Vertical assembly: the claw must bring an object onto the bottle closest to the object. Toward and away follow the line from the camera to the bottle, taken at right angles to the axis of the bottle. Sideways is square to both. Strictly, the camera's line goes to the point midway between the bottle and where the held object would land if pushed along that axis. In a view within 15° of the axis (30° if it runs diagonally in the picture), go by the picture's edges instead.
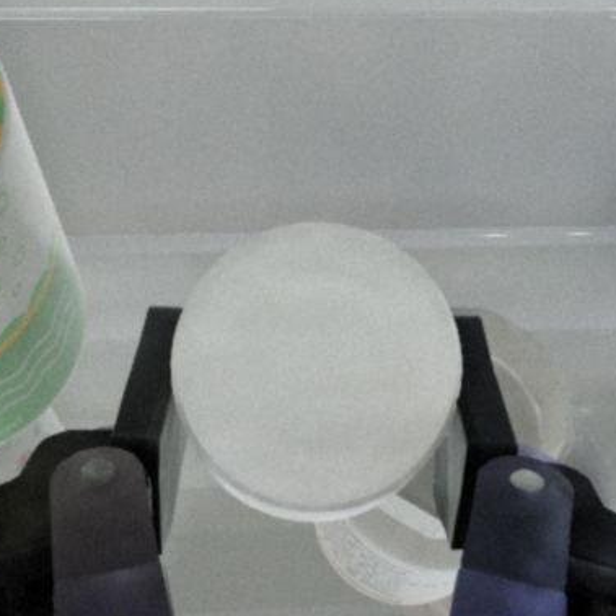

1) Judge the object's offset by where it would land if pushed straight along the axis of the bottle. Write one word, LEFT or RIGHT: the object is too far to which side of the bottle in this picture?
LEFT
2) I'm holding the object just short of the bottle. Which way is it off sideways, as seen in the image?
Left.
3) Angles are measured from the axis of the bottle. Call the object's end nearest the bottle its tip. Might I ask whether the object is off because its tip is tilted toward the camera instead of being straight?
No
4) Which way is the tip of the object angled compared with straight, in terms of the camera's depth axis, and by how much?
Away from the camera, 8°
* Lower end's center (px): [314, 381]
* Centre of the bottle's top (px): [465, 409]
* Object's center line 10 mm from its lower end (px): [316, 369]
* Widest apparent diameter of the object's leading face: 268 px
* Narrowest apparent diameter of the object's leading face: 265 px
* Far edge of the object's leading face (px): [366, 264]
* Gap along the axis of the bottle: 5.2 mm
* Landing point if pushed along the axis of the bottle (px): [312, 390]
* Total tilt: 8°
